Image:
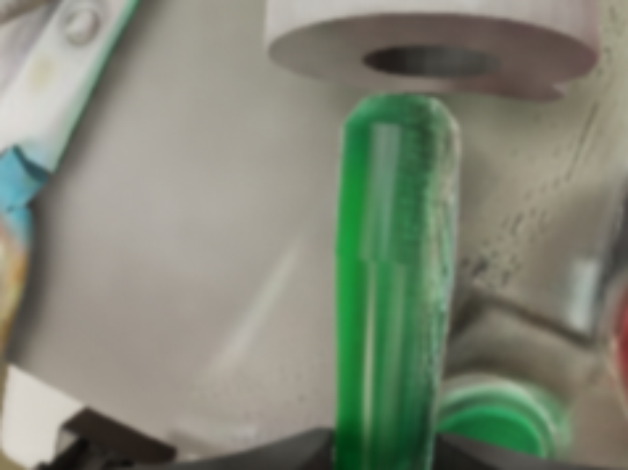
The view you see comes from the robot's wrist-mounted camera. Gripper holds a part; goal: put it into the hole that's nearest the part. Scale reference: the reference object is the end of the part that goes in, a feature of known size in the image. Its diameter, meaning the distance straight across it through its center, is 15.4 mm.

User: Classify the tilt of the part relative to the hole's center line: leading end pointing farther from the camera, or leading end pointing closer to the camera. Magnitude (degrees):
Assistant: 0 degrees
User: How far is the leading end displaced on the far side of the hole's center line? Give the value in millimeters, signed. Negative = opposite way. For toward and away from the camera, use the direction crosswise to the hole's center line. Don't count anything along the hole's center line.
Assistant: -1
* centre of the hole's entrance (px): [432, 63]
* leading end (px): [402, 96]
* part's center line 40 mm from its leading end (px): [386, 400]
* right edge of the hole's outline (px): [502, 66]
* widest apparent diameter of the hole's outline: 140 px
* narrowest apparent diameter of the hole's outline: 32 px
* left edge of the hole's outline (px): [361, 62]
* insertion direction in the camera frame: [0.04, -1.00, 0.04]
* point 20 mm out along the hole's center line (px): [427, 217]
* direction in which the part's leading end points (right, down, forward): [0.05, -1.00, 0.03]
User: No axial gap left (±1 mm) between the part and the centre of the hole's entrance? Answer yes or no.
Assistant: no
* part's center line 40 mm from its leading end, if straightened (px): [387, 400]
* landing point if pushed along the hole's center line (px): [403, 61]
